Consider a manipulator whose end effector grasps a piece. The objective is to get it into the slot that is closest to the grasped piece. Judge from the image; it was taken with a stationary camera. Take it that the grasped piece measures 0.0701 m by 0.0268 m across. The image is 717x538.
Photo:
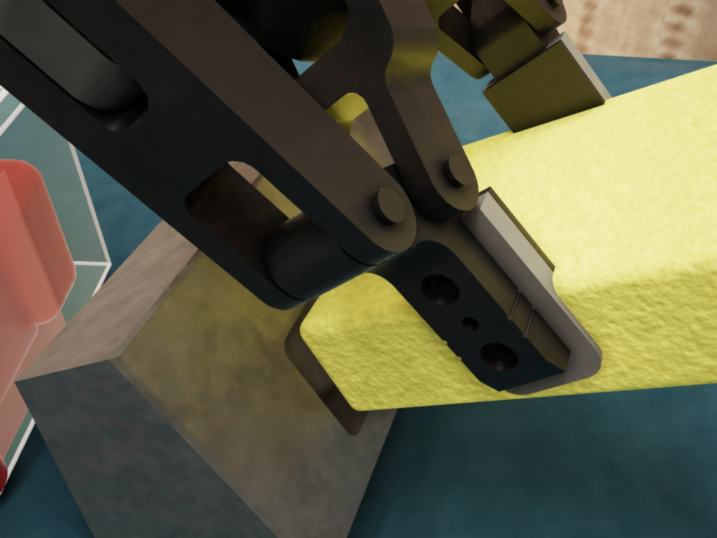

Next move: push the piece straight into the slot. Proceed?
Not yet. Move the piece 2.3 mm down in the image. Then push it straight in.
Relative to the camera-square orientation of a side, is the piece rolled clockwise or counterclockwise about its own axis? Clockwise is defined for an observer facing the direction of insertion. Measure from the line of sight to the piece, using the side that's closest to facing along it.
Counterclockwise
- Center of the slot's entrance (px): [374, 287]
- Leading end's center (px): [379, 276]
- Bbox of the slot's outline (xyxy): [279, 162, 439, 442]
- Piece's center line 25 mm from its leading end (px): [465, 258]
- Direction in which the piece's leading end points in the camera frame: [-0.79, 0.18, 0.59]
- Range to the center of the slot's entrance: 18.2 cm
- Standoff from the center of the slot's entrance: 1.9 mm
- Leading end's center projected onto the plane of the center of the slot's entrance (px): [373, 278]
